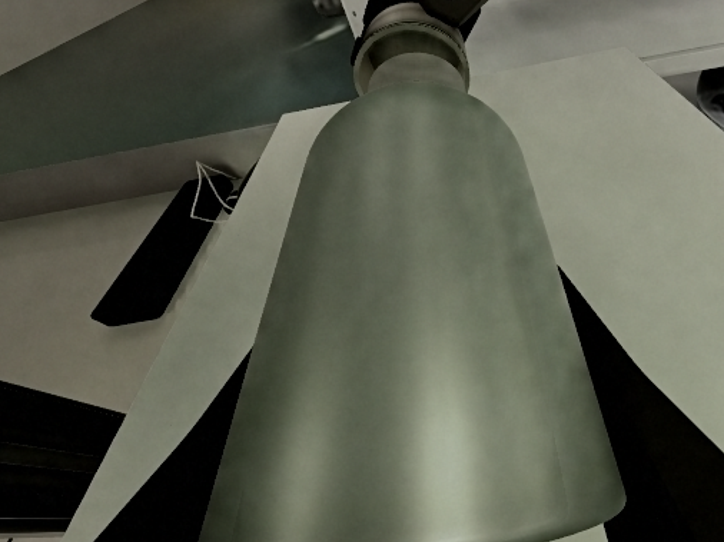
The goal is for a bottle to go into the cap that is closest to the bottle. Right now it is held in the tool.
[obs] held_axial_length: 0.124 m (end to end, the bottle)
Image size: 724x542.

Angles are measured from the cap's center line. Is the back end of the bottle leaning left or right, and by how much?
Right, 3°

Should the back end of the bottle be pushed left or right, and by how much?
Left, 3°

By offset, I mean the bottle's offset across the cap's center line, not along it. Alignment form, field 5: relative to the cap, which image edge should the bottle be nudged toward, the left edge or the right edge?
Left edge

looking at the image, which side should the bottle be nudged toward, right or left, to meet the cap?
left

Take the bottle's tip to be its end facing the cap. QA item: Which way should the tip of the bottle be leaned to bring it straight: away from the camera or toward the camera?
The tip should be leaned 6° away from the camera.

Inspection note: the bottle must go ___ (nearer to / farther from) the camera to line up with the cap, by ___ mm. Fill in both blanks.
Nearer to, 2.8 mm

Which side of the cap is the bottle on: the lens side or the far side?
the far side
